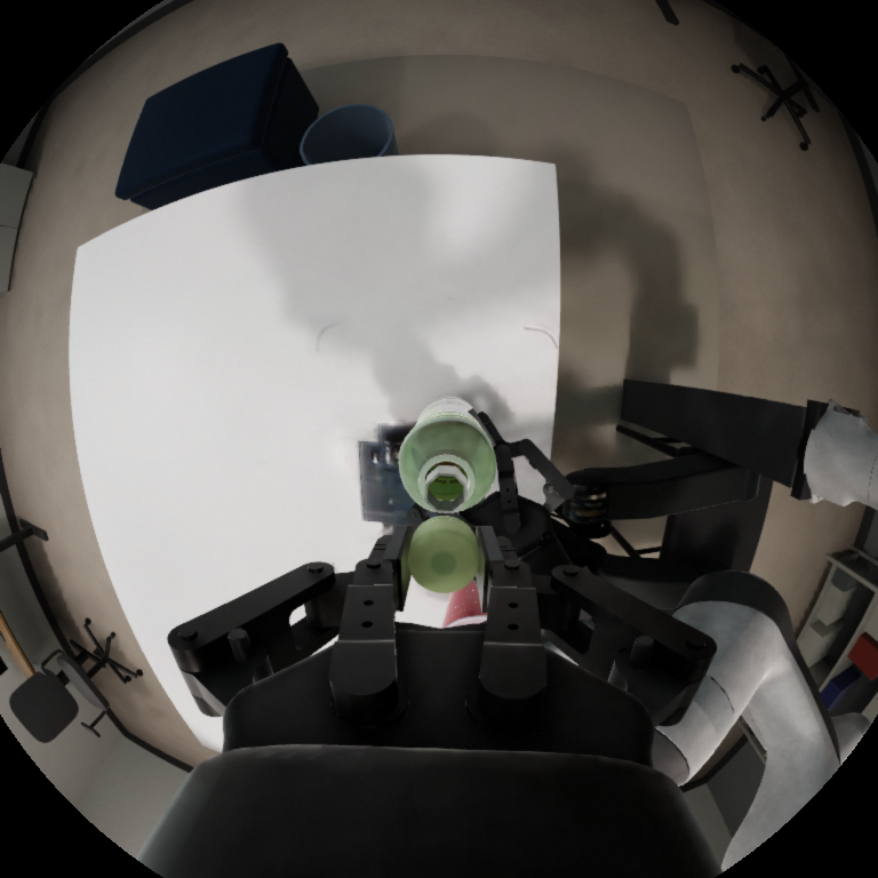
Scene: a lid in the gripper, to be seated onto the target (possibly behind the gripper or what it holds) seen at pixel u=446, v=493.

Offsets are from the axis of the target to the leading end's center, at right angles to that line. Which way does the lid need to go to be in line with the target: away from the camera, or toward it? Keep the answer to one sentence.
It needs to go toward the camera.
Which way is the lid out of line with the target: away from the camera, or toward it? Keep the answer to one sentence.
It is out of line away from the camera.
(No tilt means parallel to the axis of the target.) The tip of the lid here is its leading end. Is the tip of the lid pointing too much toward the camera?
No
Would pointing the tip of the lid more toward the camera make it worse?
No
